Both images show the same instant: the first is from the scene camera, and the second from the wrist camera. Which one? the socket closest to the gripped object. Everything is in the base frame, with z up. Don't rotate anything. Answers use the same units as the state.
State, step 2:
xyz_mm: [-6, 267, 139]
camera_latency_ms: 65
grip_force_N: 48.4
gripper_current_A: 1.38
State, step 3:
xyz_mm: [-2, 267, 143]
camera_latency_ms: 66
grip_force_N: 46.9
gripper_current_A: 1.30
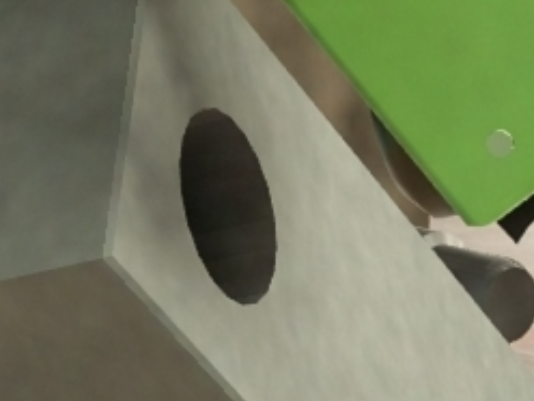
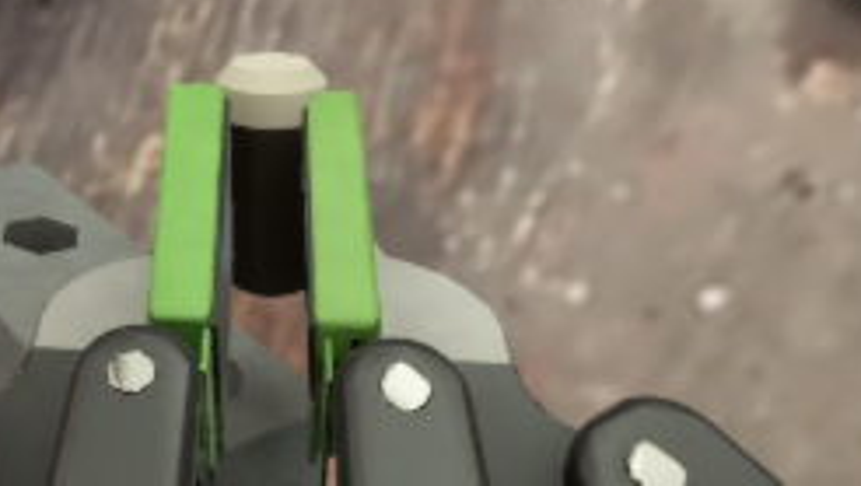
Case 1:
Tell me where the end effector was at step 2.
[-6, 267, 139]
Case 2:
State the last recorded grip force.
46.9 N
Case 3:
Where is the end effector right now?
[-2, 267, 143]
